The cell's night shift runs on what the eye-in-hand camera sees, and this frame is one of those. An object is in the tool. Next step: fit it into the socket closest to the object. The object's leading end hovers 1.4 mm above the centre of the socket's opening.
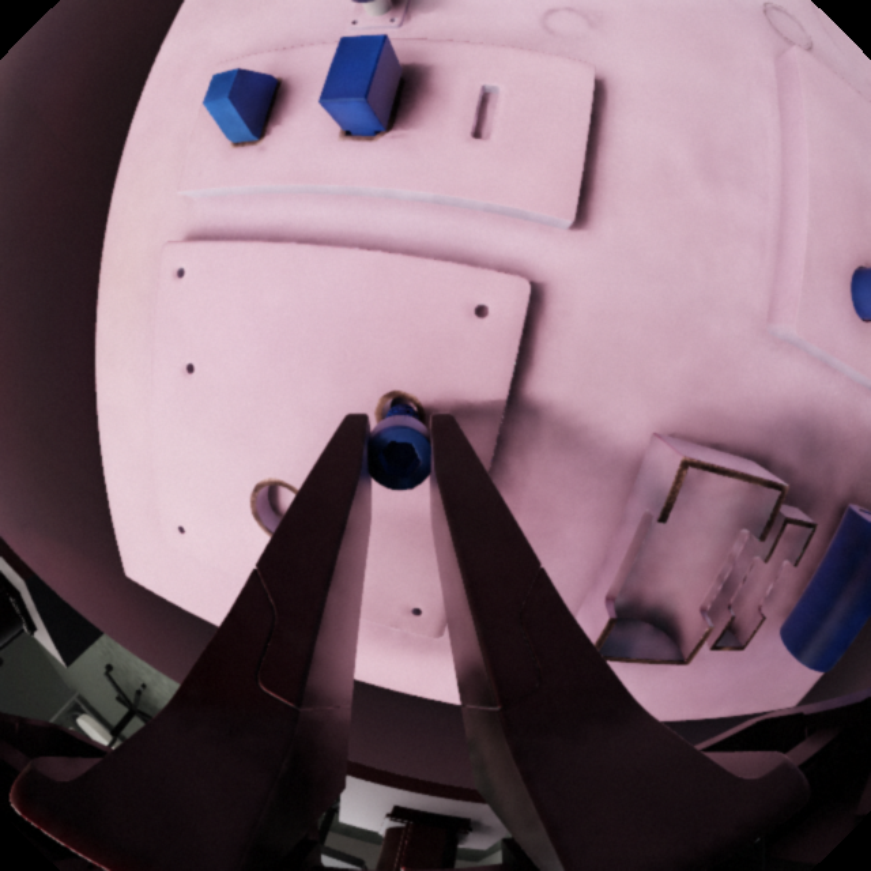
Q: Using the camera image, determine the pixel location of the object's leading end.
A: [402, 419]

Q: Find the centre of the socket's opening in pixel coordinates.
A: [399, 415]

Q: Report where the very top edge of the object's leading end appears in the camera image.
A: [402, 403]

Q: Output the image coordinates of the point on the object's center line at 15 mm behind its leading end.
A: [400, 437]

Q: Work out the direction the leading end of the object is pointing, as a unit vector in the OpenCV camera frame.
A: [-0.06, -0.30, 0.95]

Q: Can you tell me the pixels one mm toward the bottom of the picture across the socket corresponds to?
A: 3.9

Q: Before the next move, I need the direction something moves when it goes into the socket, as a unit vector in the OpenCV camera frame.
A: [0.14, -0.28, 0.95]

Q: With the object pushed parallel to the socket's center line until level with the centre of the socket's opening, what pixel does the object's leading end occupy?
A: [403, 417]

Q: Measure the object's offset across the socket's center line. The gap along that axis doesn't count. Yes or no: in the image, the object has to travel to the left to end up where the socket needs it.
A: Yes

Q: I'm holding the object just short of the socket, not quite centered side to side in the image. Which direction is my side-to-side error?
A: Rightward.

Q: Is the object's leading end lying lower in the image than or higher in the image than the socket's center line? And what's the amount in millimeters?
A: 0.5 mm lower

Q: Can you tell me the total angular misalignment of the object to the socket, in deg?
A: 11.8
